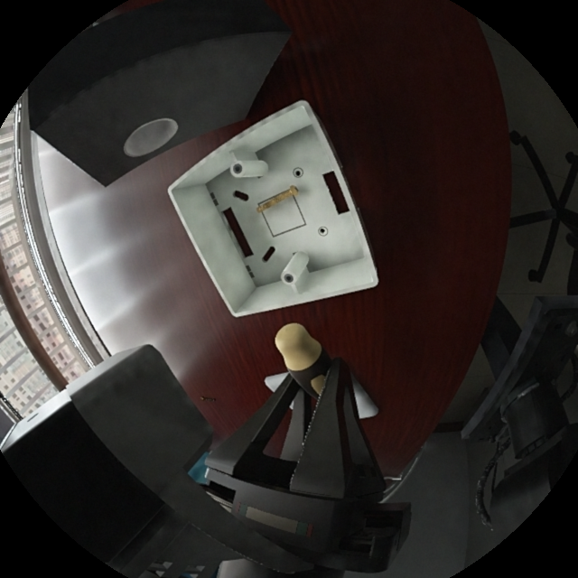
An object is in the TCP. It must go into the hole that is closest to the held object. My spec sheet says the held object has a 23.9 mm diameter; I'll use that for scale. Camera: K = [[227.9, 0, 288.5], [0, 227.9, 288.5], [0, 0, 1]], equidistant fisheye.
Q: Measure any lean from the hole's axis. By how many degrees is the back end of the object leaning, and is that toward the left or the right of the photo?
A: 4°, toward the right.
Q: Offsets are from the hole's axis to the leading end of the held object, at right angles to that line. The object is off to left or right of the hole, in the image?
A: Right
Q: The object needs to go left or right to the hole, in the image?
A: Left
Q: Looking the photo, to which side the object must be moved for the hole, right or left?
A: Left
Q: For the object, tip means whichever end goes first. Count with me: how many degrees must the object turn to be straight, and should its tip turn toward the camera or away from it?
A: 3 degrees, away from the camera.
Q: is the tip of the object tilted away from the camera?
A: no
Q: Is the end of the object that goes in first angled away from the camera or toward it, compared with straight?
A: toward
